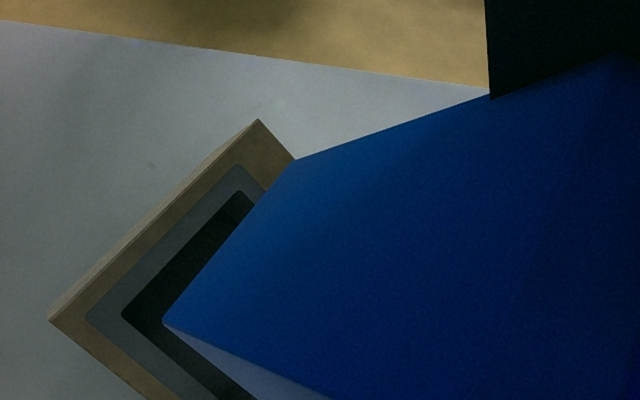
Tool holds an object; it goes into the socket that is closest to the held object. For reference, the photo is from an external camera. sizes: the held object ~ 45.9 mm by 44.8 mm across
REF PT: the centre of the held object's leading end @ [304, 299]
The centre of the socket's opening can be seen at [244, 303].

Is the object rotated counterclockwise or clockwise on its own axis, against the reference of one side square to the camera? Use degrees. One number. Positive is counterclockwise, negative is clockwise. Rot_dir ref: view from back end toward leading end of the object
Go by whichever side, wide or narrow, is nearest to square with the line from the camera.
-30
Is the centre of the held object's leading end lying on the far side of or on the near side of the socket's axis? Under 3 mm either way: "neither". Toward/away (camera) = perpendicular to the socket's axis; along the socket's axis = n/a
neither
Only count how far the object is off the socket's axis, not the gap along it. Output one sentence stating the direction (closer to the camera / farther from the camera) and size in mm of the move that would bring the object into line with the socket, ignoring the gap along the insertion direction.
Move it 1 mm closer to the camera.
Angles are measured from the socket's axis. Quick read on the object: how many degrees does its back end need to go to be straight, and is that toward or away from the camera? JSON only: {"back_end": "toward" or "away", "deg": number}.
{"back_end": "toward", "deg": 3}
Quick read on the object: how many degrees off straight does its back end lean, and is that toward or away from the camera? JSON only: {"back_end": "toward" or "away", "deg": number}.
{"back_end": "away", "deg": 3}
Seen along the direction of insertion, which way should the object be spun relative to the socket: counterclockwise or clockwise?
It should be spun clockwise.
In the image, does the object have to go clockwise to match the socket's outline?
Yes.
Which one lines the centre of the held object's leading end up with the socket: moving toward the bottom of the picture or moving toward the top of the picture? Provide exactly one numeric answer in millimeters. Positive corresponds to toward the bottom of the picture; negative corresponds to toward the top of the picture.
2
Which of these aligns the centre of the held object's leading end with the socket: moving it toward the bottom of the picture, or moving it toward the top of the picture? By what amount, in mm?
2 mm down
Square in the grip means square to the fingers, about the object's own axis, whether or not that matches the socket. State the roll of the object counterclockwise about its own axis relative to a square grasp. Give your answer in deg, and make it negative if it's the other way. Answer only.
-11
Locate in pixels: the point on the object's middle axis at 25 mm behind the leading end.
[376, 309]
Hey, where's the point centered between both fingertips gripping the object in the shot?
[478, 326]
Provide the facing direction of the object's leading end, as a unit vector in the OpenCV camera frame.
[-0.55, 0.10, 0.83]
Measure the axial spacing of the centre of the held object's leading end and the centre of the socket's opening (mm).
32
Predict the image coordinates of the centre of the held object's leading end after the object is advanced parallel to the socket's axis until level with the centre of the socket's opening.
[250, 294]
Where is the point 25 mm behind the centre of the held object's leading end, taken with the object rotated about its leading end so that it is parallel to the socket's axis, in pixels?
[371, 304]
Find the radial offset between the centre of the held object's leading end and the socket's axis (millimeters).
3
